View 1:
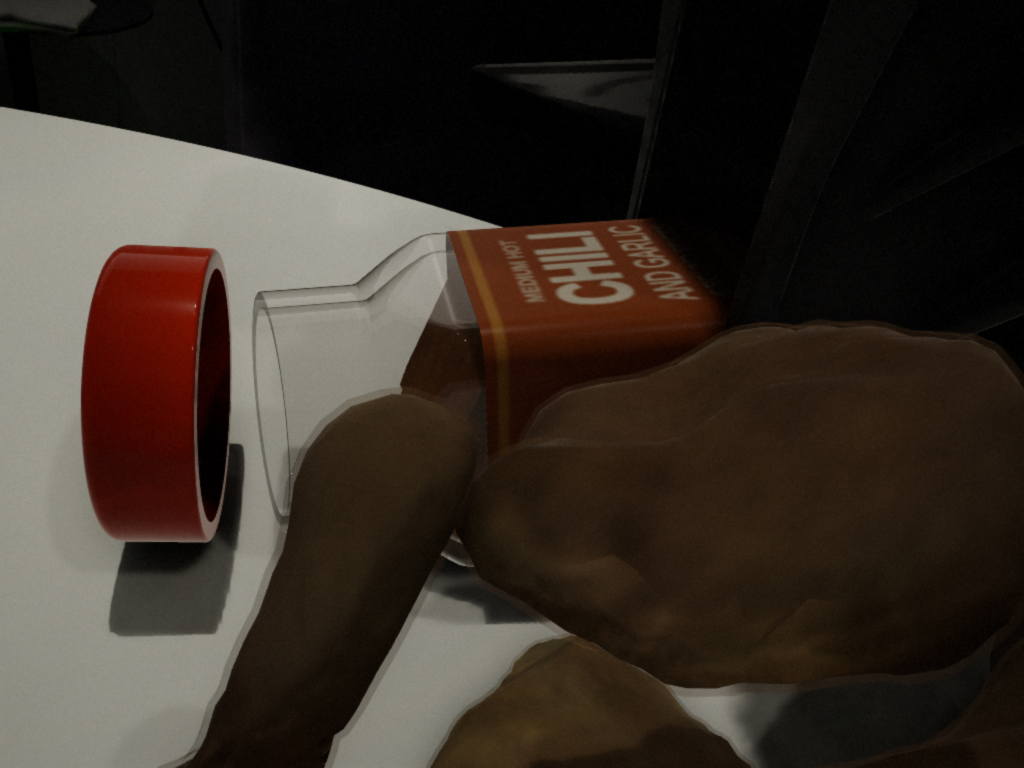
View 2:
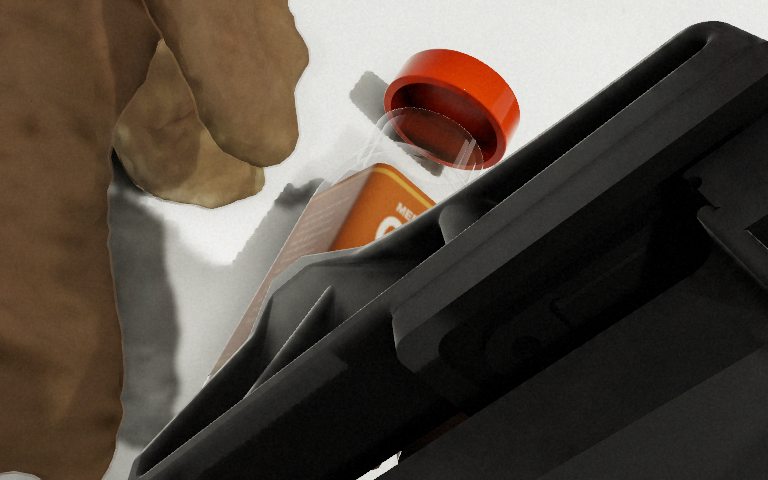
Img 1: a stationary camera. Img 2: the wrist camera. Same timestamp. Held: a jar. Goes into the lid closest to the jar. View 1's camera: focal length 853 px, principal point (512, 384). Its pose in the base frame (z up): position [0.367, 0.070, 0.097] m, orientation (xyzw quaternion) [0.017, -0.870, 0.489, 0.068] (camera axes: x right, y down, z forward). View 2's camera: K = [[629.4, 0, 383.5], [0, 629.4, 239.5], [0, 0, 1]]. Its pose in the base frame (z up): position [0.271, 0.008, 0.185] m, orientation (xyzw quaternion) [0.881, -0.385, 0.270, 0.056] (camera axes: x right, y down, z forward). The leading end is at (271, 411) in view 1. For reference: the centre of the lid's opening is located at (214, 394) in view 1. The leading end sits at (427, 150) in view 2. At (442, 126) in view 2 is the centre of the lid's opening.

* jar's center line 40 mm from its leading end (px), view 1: (519, 387)
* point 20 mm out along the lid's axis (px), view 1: (347, 398)
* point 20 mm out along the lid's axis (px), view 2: (415, 171)
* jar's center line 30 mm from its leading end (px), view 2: (394, 220)
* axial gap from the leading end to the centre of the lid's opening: 8.3 mm
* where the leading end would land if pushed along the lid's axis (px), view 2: (438, 131)
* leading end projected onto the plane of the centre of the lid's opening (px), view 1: (216, 410)

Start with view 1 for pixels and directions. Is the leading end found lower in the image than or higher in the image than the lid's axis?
lower

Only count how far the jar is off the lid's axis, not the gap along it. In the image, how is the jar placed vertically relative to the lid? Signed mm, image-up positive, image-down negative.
-2.5 mm

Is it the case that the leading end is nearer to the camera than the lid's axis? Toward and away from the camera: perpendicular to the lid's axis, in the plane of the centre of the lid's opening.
no

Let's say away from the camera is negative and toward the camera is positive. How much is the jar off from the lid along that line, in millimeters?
-3.3 mm

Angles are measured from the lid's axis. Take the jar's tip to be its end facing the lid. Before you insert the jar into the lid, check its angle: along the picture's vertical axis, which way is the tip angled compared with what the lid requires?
Down

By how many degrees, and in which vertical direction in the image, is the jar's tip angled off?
7° down

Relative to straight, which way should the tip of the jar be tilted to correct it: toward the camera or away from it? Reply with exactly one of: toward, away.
toward
